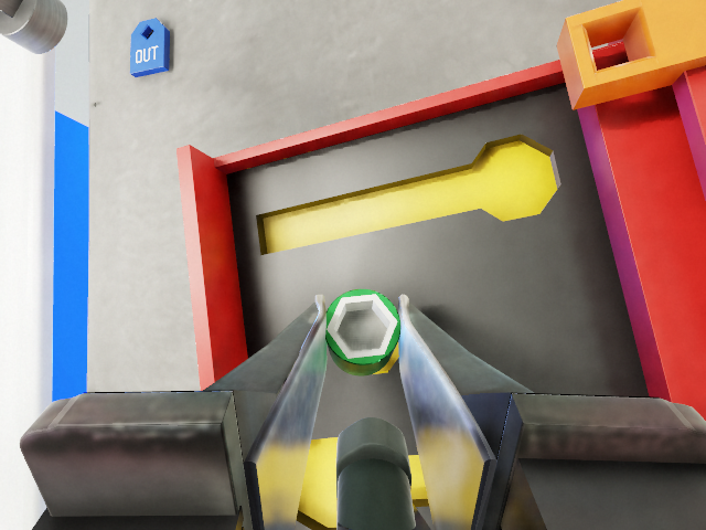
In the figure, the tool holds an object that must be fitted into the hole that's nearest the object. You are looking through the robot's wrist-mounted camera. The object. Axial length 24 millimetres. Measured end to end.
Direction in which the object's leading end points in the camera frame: [0.00, 0.37, 0.93]
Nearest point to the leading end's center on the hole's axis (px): (362, 341)
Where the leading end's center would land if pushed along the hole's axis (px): (366, 340)
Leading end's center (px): (360, 342)
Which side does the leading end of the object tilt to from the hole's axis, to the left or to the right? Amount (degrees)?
Left, 14.5°
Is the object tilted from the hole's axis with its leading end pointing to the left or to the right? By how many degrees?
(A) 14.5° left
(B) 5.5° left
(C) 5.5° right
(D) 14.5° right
A
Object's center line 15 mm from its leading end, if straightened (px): (348, 346)
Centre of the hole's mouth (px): (368, 339)
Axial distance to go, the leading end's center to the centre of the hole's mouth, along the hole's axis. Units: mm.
Hard to tell from nearly end-on: probably 0 to 14 mm. A look from the side would settle it.
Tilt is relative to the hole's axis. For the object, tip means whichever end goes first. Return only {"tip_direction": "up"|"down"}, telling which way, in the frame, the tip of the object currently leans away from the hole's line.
{"tip_direction": "down"}
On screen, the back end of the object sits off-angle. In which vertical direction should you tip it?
Down
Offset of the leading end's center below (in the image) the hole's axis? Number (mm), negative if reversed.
0.5
